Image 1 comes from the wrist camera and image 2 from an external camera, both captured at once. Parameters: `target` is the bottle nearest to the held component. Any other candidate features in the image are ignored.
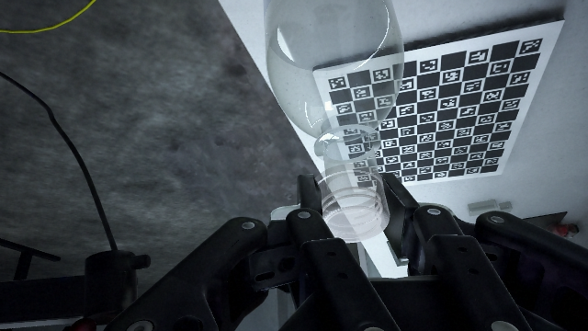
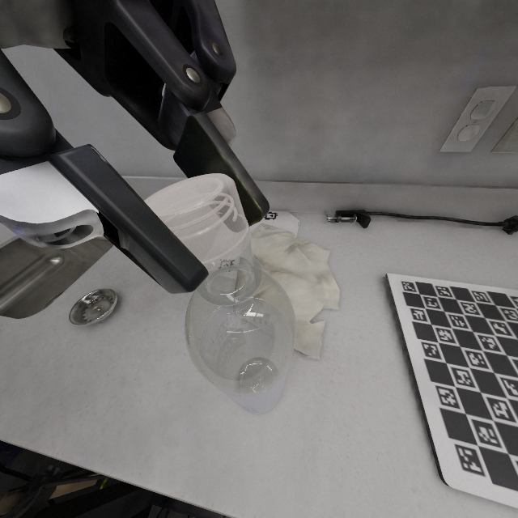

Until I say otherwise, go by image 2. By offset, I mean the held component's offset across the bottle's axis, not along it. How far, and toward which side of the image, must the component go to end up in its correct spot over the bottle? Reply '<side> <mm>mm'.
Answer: right 3.7mm
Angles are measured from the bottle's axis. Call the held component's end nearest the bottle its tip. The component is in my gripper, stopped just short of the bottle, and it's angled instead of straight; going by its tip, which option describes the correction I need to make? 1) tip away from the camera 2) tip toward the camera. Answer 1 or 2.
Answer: 1
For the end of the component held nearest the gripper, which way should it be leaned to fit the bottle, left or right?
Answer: right
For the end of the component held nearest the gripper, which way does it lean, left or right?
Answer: left
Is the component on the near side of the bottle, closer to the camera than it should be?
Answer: Yes
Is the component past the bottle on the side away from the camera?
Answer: No
